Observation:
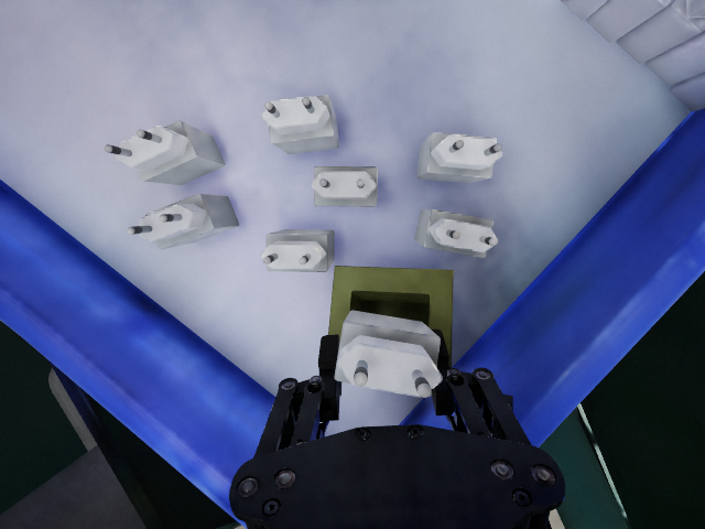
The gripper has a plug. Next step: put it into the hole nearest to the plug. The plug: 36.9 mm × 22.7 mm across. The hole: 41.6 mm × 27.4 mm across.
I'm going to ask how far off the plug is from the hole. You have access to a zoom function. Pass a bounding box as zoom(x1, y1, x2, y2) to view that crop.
zoom(280, 210, 490, 420)
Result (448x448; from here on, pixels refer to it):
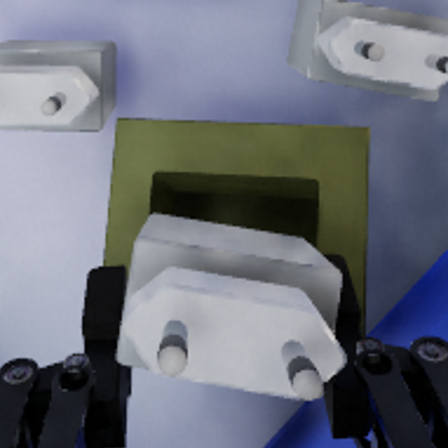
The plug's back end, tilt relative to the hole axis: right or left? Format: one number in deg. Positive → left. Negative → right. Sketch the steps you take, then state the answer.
Leading end at x=220, y=273
50 mm back along its center line: x=229, y=319
If it were straight, that would be at x=187, y=256
The difference has a component of 39.1 px right
At about 5.71 px/mm, that's 39.1 / 5.71 = 6.8 mm
Its back end leans asin(6.8 / 50) = 8° that way, so its leading end points left
=> -8
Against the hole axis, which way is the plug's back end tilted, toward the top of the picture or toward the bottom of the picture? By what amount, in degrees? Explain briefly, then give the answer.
Leading end at x=220, y=273
50 mm back along its center line: x=229, y=319
If it were straight, that would be at x=187, y=256
The difference has a component of 63.3 px toward the bottom of the picture
At about 5.89 px/mm, that's 63.3 / 5.89 = 10.7 mm
Its back end leans asin(10.7 / 50) = 12° that way, so its leading end points toward the top of the picture
=> 12° down
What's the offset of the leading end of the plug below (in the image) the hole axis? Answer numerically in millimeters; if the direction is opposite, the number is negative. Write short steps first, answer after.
Leading end at x=220, y=273, hole at x=231, y=230
Gap along the axis ≈ 9.3 mm
Pushed straight in, it lands at x=224, y=276
Its miss has a component of 46.0 px toward the bottom of the picture
Scale that way ≈ 4.17 px/mm
Offset = 46.0 / 4.17 = 11.0 mm
=> 11.0
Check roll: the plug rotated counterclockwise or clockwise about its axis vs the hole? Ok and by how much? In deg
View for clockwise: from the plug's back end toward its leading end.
6° clockwise
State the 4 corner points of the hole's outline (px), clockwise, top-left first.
x=152, y=170, x=319, y=178, x=315, y=293, x=143, y=281
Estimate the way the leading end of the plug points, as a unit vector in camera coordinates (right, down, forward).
[0.05, 0.03, 1.00]
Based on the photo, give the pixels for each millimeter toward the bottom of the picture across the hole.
4.1
